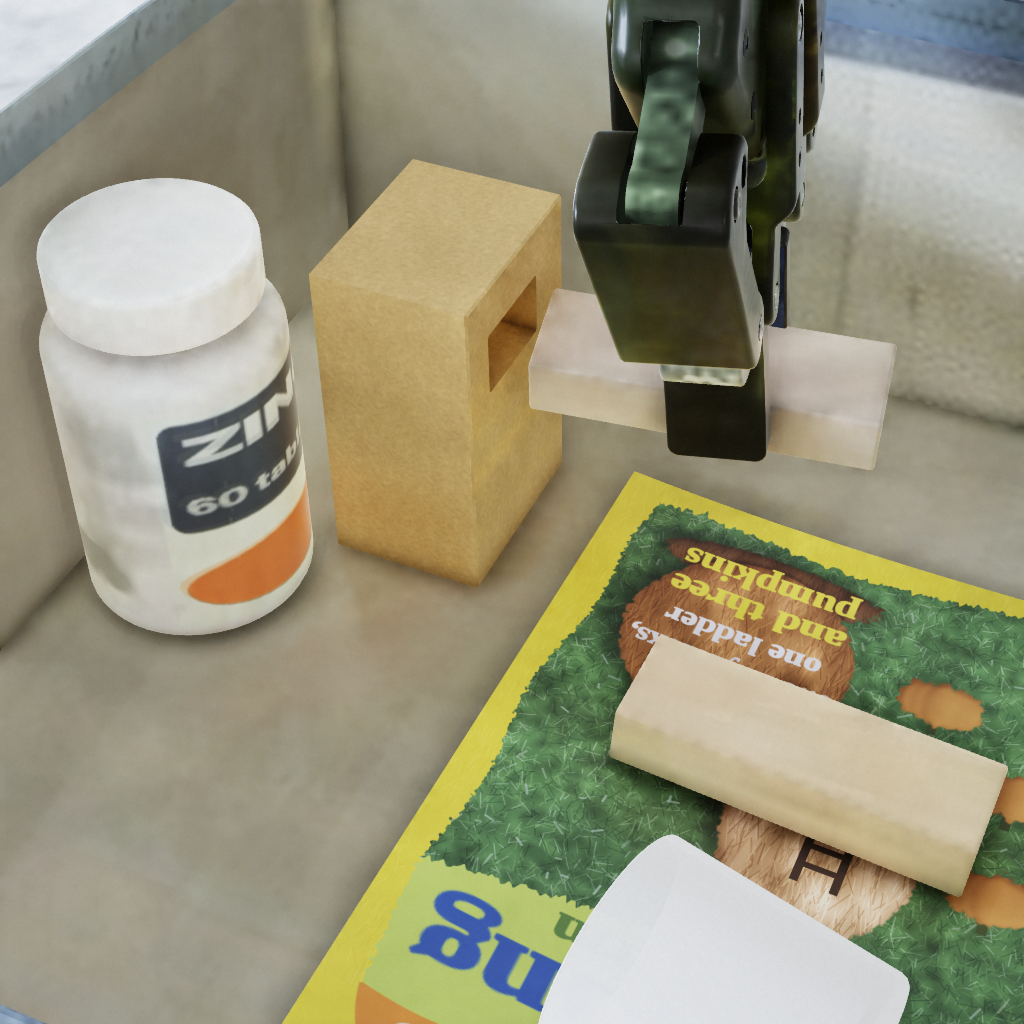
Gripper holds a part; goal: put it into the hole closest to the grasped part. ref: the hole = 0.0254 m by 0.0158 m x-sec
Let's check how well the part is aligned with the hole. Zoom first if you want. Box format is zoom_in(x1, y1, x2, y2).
zoom_in(424, 0, 1024, 600)
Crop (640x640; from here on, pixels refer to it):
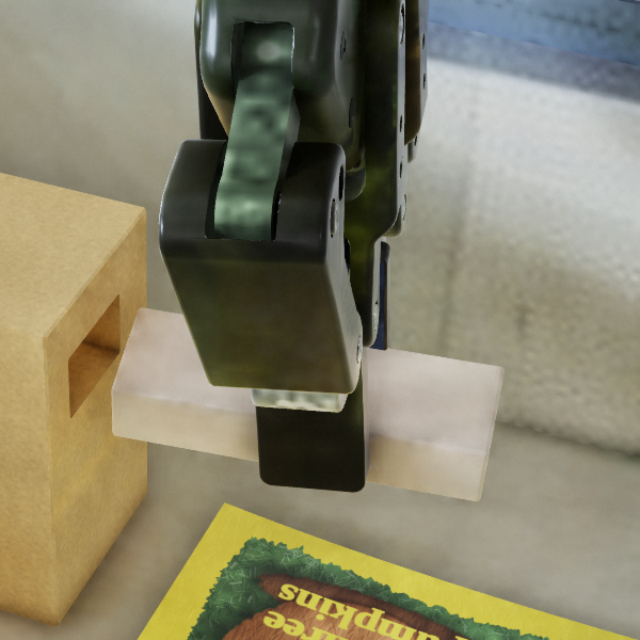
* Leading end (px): (125,370)
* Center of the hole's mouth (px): (95,355)
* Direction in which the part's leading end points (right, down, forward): [-0.97, -0.18, 0.17]
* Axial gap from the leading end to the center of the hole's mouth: 0.0069 m
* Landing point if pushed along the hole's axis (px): (95,362)
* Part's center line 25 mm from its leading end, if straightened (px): (235,400)
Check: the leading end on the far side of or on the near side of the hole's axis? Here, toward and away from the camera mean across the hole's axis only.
Far side
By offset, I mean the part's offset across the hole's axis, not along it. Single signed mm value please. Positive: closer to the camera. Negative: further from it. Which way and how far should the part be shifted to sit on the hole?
1.2
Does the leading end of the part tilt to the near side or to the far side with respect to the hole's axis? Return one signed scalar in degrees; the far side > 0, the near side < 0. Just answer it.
-10
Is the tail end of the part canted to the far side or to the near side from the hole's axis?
Far side
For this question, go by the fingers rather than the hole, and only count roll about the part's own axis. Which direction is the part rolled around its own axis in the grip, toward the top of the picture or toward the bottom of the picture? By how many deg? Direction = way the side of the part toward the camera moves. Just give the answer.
Down, 9°
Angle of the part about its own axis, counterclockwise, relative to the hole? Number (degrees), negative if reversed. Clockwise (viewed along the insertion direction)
+9
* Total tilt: 11°
